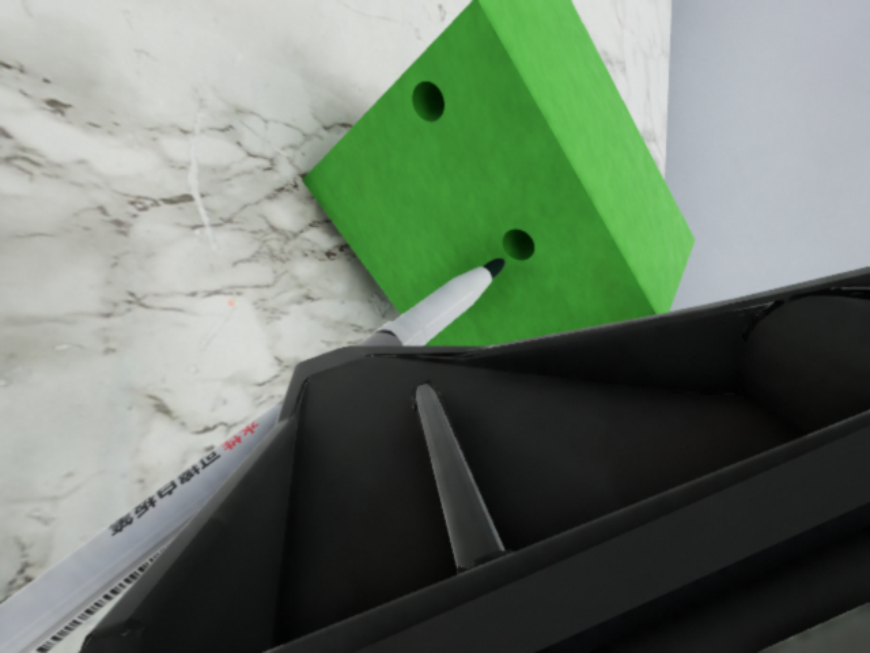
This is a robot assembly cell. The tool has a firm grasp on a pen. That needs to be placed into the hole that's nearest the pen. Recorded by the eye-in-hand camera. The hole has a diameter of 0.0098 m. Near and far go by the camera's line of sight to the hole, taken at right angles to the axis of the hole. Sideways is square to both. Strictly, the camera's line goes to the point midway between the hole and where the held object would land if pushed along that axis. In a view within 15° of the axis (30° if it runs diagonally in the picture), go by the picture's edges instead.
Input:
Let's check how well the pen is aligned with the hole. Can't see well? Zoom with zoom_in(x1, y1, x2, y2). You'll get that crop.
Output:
zoom_in(420, 180, 560, 320)
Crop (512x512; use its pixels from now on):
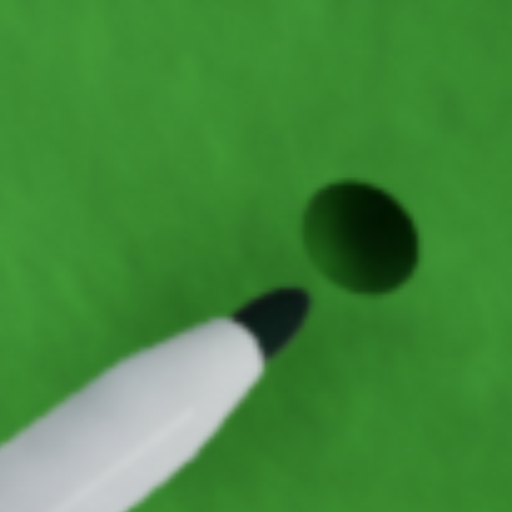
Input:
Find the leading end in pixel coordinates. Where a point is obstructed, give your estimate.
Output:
(305, 294)
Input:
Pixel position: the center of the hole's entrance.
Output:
(359, 239)
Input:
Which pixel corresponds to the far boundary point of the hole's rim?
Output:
(325, 277)
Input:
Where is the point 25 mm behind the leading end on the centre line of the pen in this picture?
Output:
(88, 461)
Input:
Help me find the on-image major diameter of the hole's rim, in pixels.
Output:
126 px
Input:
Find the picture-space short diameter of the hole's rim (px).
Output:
104 px
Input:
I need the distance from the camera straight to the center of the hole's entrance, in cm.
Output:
13.7 cm
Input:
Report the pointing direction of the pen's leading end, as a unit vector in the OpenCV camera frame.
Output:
[0.68, -0.54, 0.50]
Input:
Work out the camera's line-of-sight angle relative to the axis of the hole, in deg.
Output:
37 degrees
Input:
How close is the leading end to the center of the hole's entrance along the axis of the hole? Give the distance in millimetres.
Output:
4.3 mm
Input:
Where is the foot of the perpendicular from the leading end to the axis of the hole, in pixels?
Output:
(336, 265)
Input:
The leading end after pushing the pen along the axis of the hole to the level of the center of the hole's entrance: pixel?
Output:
(328, 268)
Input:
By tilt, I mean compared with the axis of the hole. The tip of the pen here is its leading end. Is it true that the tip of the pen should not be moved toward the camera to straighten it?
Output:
Yes
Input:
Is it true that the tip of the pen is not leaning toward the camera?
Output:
No
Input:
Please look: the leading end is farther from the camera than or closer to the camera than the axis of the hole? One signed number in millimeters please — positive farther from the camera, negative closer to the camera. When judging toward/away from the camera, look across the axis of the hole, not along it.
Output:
4.0
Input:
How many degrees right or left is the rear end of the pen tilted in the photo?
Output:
9° left.
